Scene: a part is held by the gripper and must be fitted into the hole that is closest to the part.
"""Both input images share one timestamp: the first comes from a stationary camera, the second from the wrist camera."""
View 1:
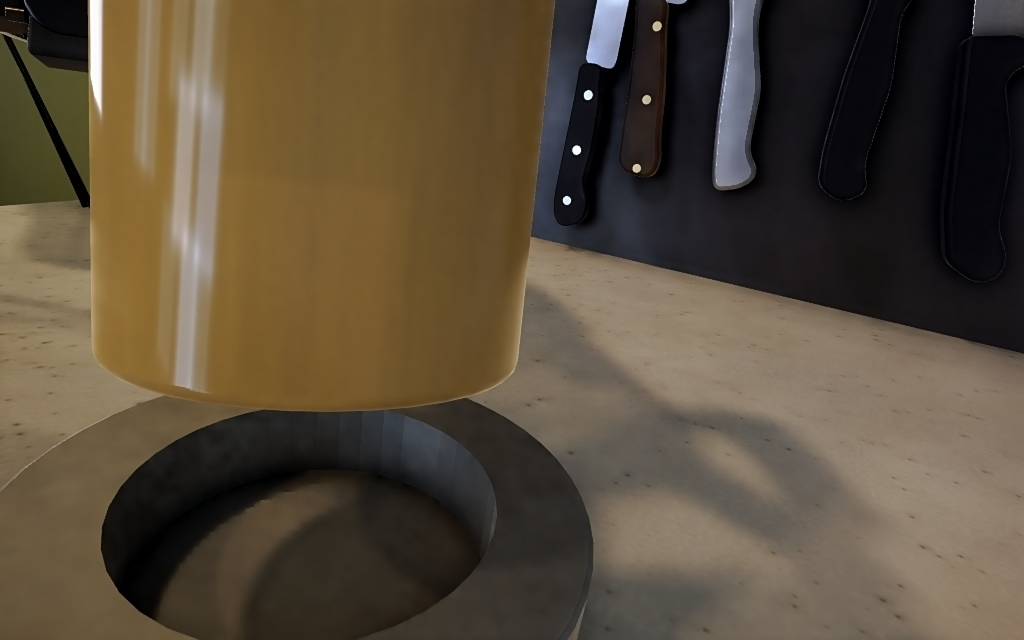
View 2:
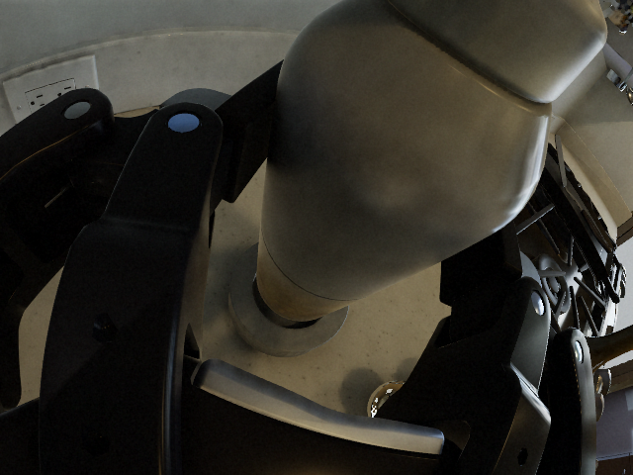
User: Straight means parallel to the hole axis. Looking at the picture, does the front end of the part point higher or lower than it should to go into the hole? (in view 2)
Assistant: higher
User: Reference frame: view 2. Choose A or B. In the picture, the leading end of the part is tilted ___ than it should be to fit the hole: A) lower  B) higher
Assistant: B
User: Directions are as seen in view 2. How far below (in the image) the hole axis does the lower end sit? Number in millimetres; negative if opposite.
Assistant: 0.6
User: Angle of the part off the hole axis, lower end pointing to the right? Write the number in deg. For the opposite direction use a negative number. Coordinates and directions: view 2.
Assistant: 5
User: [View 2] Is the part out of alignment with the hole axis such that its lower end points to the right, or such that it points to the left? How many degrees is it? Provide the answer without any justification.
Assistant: Right, 5°
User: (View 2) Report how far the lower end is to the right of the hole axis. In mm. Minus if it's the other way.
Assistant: -0.5
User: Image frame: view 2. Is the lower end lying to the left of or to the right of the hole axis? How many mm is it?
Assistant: Left, 0.5 mm
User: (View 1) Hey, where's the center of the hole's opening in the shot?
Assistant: x=318, y=492
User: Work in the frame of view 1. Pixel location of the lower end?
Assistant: x=326, y=353
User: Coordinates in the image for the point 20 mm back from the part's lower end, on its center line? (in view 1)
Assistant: x=333, y=219
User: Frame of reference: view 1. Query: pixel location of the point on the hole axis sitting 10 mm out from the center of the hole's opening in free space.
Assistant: x=321, y=439
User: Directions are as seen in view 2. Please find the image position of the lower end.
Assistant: x=300, y=277
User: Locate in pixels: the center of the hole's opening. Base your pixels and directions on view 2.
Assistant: x=292, y=289
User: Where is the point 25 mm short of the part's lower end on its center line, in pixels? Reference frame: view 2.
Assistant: x=307, y=267
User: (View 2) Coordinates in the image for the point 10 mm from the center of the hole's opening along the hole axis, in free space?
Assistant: x=296, y=284
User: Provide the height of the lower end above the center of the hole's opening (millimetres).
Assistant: 24.6 mm
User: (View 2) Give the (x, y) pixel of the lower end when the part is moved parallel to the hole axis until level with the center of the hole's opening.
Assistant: x=291, y=290
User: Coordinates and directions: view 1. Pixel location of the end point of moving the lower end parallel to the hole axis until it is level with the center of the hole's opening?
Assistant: x=320, y=489
